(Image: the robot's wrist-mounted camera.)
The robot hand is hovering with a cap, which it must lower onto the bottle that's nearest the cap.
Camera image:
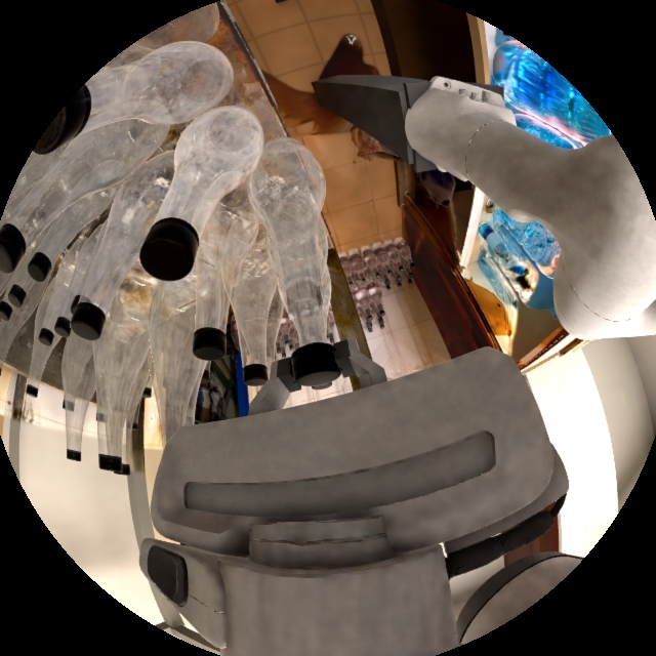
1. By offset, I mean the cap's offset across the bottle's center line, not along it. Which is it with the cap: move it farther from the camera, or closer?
Move it closer to the camera, 12 mm.
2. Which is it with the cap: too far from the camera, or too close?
Too far from the camera, 12 mm.
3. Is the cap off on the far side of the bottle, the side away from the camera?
Yes
